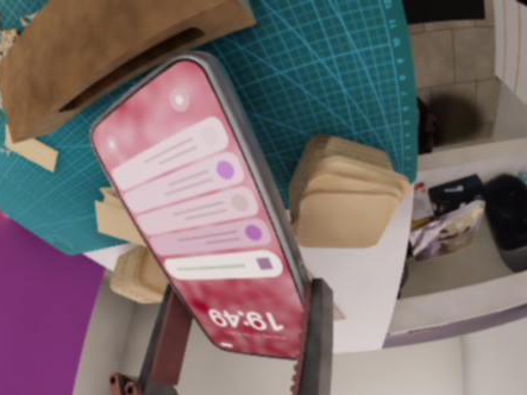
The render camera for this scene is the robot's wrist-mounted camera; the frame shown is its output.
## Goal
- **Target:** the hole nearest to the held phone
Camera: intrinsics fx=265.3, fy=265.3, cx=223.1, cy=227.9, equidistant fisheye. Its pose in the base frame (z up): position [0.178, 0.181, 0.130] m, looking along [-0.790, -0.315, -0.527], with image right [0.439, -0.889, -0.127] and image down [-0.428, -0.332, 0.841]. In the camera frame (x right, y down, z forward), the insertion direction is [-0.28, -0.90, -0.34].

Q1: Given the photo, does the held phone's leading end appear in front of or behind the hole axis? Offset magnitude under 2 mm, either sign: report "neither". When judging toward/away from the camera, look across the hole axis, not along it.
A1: neither
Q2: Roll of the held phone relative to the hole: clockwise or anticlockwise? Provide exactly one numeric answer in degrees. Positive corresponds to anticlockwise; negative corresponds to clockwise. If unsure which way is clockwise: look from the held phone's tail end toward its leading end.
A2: 9.5
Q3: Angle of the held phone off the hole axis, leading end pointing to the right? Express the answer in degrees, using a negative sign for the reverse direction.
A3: -8.1
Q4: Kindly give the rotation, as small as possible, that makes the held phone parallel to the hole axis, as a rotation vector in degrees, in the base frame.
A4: [-6, 0, -5]
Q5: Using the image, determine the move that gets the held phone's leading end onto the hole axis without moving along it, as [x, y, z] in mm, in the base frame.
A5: [-1.5, 2.9, 2.0]
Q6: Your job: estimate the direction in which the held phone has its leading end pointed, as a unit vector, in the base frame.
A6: [0.47, 0.75, -0.46]
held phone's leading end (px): [133, 89]
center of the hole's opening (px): [118, 74]
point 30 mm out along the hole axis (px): [139, 142]
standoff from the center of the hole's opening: 8.6 mm
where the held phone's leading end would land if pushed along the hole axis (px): [127, 71]
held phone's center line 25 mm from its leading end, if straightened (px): [151, 148]
